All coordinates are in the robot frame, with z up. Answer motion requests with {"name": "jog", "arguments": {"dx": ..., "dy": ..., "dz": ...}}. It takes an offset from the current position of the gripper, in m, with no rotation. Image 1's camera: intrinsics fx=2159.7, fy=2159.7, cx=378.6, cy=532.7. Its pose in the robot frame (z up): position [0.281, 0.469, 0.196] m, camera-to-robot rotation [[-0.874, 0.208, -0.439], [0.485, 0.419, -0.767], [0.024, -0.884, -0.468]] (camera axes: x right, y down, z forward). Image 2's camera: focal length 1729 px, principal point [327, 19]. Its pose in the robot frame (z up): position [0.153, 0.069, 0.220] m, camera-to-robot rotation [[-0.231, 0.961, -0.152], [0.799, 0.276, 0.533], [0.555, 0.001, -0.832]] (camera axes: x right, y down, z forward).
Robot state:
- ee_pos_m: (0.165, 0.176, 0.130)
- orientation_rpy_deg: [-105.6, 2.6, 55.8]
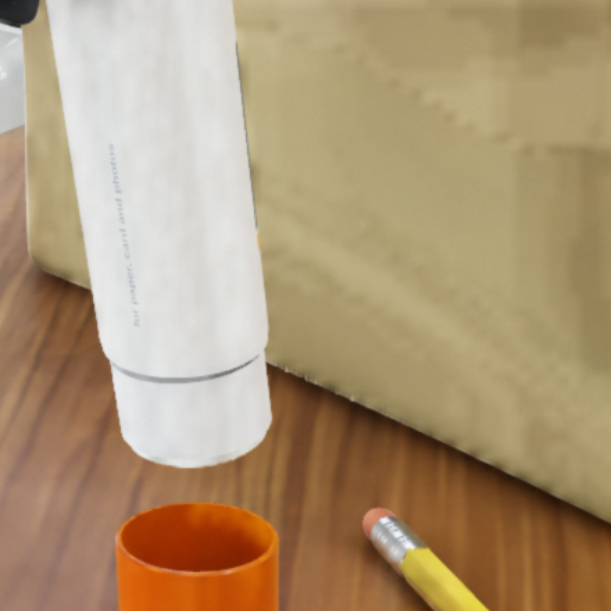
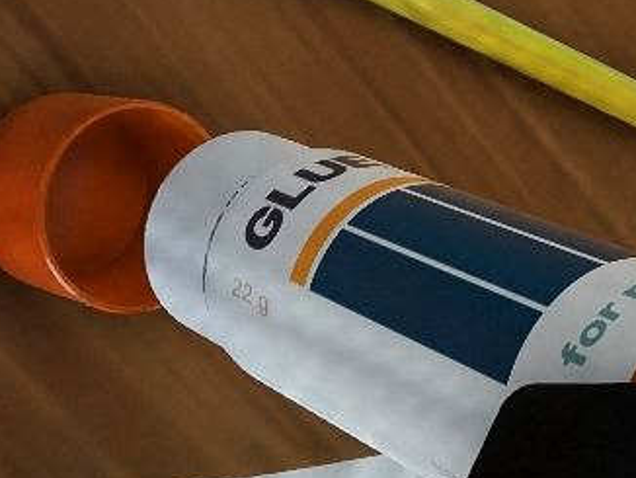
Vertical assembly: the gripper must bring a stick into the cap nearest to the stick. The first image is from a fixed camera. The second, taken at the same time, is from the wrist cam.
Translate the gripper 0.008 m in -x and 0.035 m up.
{"name": "jog", "arguments": {"dx": -0.008, "dy": 0.000, "dz": 0.035}}

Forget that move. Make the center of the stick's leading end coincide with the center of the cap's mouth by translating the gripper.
{"name": "jog", "arguments": {"dx": 0.000, "dy": -0.002, "dz": -0.020}}
